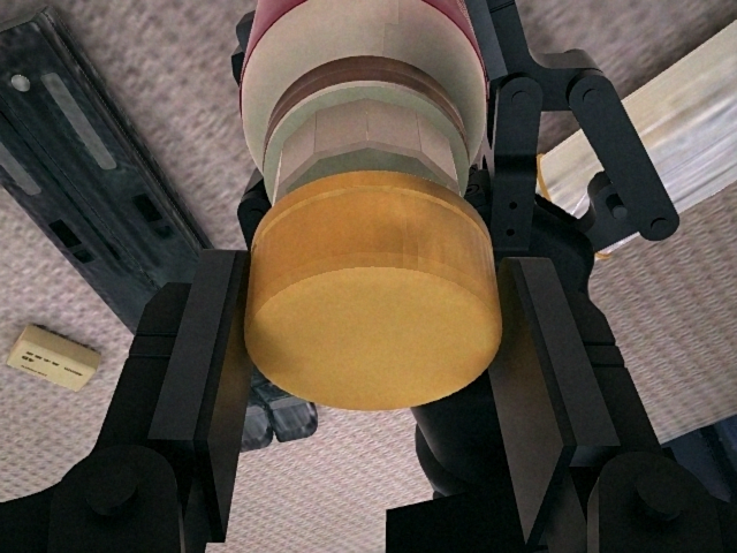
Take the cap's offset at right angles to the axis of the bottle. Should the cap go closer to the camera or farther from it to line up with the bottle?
Closer
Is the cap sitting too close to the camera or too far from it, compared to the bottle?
Too far
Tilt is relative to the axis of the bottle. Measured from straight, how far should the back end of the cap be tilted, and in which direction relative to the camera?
7°, toward the camera
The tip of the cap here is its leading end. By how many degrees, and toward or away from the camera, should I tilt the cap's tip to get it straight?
7 degrees, away from the camera.
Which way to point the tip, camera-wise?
Away from the camera.
